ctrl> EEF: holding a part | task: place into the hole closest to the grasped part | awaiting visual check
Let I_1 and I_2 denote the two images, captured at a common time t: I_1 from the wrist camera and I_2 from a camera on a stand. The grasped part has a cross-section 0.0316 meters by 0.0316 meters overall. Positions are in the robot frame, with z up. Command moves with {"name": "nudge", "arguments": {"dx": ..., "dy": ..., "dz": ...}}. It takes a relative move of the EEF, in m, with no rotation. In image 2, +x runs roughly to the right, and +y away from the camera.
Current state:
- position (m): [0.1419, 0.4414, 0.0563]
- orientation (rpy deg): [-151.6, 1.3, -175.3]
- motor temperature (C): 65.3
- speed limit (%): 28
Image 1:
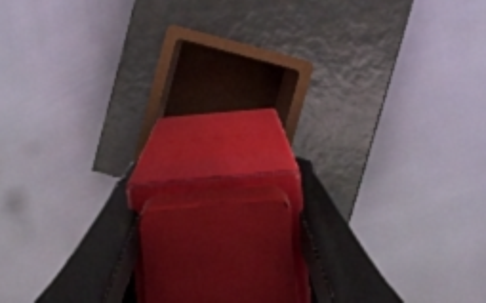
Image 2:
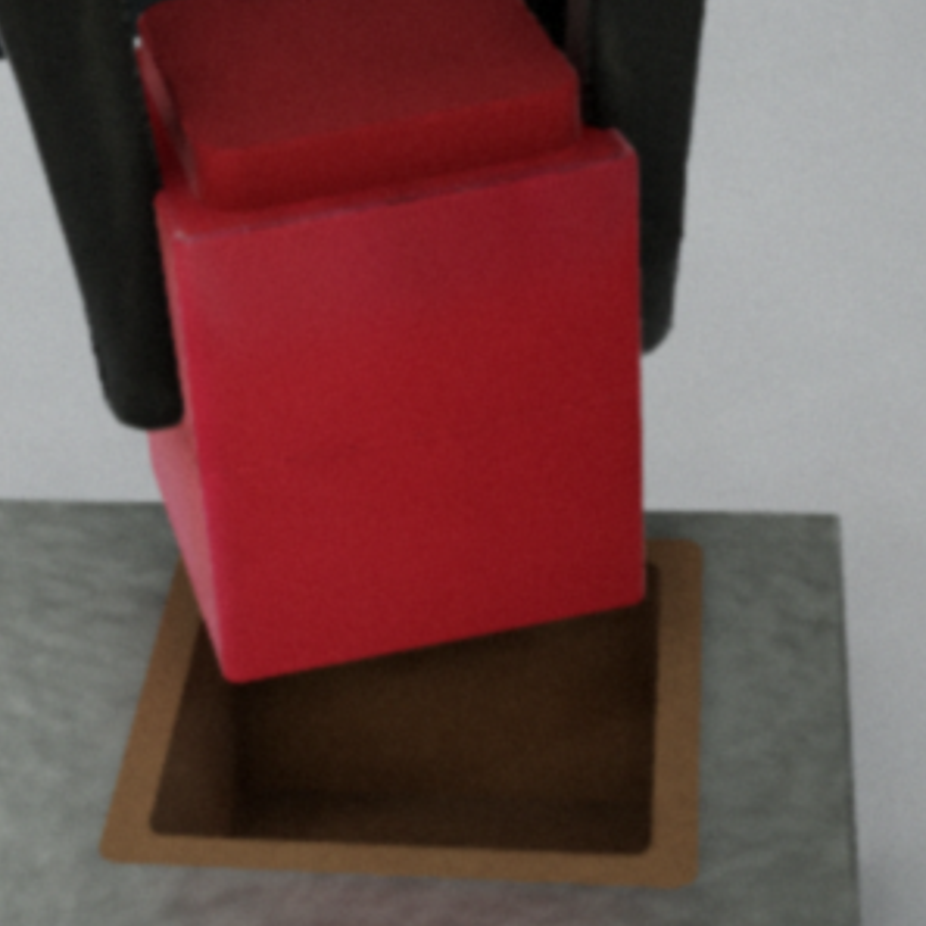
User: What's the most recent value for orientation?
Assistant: [-151.6, 1.3, -175.3]
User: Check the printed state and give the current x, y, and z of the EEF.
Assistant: [0.1419, 0.4414, 0.0563]
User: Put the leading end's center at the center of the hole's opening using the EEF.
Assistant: {"name": "nudge", "arguments": {"dx": 0.0009, "dy": -0.0132, "dz": -0.0060}}
